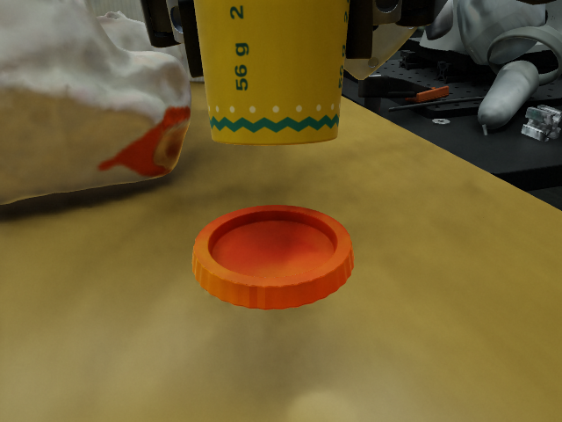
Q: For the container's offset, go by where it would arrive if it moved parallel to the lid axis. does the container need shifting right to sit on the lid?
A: no
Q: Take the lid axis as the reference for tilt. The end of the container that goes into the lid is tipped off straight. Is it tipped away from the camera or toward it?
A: toward
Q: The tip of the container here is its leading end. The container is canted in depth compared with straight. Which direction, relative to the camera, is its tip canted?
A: Toward the camera
